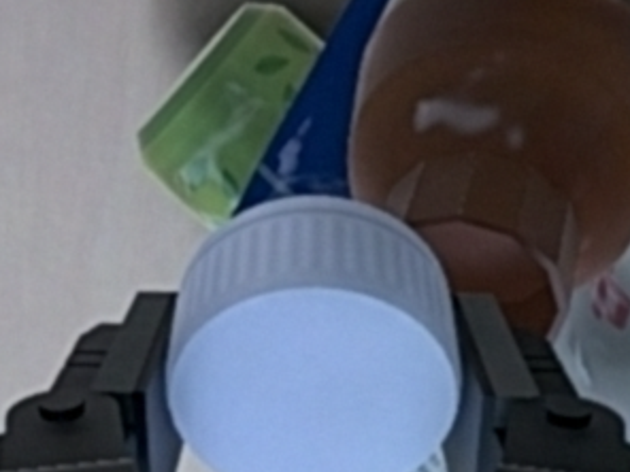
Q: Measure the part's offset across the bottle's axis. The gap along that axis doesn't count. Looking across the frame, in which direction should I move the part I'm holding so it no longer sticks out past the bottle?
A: To the right.
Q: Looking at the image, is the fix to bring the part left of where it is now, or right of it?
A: The fix is to bring it right.
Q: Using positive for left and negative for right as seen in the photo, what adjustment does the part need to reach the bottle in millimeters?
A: -20.4 mm
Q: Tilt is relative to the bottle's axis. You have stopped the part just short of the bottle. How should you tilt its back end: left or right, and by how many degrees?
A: Left, 14°
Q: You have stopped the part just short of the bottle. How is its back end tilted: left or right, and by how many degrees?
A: Right, 14°
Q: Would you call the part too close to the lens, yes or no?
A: Yes
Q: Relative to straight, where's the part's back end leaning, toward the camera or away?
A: It's leaning toward the camera.
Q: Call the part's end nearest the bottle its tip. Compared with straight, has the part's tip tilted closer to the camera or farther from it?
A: Farther from the camera.
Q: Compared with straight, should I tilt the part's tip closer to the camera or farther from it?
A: Closer to the camera.
